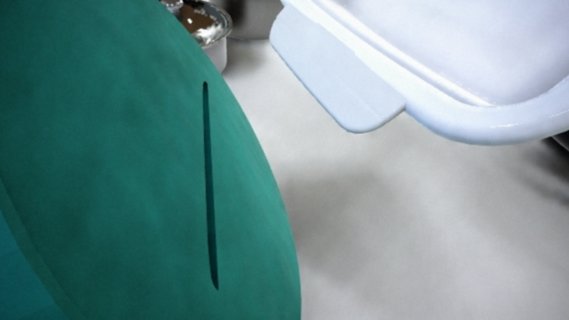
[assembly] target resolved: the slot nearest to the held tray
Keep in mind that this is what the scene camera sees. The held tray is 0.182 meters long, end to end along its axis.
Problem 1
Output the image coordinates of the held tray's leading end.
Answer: [299, 80]

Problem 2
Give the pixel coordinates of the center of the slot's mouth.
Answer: [208, 157]

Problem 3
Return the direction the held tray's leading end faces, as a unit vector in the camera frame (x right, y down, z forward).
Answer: [-0.71, 0.67, 0.21]

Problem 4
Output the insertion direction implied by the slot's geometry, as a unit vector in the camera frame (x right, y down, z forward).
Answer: [-0.89, 0.42, 0.21]

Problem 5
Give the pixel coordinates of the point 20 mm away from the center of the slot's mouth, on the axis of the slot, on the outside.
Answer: [269, 126]

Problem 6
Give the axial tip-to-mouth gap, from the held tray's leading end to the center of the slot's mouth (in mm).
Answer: 33 mm

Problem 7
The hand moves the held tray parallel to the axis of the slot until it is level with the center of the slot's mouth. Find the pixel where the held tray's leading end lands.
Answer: [187, 137]

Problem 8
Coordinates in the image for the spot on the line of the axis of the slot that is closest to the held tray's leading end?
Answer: [313, 105]

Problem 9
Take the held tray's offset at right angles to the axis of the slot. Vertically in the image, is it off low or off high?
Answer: High

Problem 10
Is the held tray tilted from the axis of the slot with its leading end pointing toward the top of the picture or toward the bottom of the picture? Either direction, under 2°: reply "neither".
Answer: down

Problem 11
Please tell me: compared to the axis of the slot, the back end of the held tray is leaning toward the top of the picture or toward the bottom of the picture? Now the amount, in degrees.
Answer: up, 17°

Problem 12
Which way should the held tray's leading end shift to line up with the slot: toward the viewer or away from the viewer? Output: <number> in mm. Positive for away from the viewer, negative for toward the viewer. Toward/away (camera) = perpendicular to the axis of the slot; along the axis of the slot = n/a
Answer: 6

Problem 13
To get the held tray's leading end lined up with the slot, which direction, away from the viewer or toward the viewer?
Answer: away
